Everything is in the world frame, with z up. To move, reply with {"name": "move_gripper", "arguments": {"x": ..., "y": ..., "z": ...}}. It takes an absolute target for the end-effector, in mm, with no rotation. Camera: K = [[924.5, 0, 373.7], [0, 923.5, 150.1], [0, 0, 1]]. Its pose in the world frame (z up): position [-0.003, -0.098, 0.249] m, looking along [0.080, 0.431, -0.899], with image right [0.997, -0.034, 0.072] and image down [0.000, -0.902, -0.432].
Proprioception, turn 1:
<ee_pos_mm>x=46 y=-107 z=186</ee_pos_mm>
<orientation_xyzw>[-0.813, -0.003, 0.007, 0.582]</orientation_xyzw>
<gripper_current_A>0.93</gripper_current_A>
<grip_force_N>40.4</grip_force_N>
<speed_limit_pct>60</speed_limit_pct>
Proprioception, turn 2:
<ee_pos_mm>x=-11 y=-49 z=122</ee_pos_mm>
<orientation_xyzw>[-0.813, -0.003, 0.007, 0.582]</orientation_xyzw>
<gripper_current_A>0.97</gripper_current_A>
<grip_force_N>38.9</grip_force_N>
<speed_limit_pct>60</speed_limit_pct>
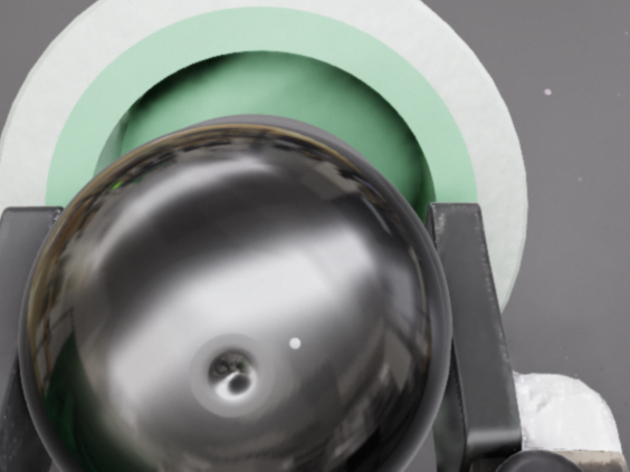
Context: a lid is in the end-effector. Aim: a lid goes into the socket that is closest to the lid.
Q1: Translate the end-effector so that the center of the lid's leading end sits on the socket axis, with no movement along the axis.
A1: {"name": "move_gripper", "arguments": {"x": -9, "y": -43, "z": 127}}
